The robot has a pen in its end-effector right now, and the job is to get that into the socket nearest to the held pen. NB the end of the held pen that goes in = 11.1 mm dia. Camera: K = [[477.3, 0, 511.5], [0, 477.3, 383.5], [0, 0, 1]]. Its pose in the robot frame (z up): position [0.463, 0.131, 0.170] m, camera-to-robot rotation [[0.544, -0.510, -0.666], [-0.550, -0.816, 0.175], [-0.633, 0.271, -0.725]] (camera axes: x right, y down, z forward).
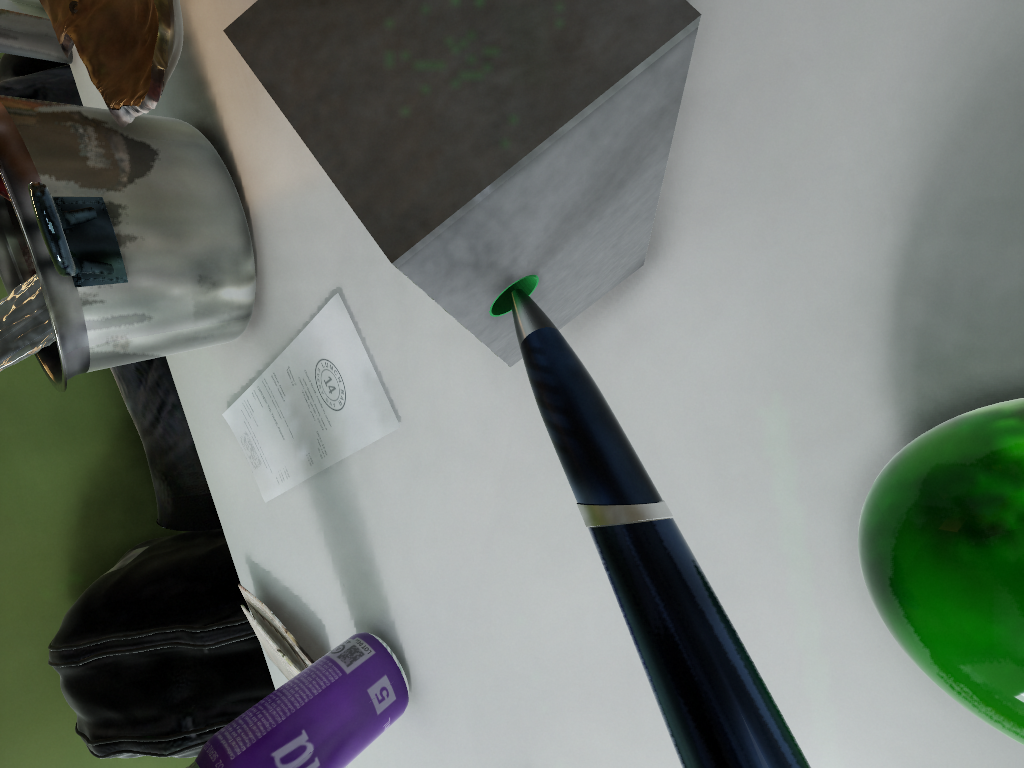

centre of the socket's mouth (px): [514, 296]
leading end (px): [517, 294]
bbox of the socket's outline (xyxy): [491, 276, 536, 315]
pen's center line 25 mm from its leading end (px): [561, 384]
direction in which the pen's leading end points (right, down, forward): [-0.31, -0.76, 0.58]
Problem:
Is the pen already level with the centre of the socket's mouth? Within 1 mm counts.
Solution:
yes
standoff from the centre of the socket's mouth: 0.9 mm
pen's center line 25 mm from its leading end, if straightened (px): [590, 388]
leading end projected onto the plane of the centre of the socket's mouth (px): [514, 291]
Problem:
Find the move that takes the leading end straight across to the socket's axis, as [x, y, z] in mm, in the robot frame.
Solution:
[-1.9, -0.1, -1.4]
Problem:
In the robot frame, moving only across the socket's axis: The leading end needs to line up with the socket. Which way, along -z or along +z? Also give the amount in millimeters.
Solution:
1.4 mm -z
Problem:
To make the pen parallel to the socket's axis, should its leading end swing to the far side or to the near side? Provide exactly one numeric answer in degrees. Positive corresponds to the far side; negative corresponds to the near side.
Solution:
-25
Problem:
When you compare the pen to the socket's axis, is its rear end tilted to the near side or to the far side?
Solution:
near side
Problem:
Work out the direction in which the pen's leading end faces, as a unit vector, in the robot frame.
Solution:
[-0.17, 0.89, -0.43]
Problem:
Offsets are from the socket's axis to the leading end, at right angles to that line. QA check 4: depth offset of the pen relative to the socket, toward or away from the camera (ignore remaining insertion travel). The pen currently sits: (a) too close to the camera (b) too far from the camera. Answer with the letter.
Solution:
a
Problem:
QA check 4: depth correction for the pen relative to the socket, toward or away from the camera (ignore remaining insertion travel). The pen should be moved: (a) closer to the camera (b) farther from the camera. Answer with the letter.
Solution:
b
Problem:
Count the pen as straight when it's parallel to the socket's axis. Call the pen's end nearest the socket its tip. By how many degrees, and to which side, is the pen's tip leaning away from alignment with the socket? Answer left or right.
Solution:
9 degrees, right
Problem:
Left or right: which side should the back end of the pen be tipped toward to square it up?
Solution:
Right
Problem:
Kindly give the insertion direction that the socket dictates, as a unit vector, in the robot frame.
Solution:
[-0.06, 1.00, 0.00]
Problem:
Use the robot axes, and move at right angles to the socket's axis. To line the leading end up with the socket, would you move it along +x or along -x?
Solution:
-x
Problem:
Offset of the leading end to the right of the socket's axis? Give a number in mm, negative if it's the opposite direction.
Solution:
0.7
